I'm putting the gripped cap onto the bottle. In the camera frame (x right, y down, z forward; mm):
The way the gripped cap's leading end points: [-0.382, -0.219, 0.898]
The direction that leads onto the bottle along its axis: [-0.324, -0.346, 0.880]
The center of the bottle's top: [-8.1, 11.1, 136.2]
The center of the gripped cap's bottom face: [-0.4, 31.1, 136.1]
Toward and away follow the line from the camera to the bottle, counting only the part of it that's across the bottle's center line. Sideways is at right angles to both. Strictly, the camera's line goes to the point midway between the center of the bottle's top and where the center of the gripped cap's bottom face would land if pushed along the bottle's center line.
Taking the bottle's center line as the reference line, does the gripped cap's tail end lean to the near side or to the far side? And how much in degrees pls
5 degrees to the near side

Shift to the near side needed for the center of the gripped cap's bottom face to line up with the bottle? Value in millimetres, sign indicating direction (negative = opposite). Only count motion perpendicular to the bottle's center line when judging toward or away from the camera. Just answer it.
18.8

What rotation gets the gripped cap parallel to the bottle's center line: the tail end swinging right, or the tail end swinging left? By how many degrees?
6 degrees left
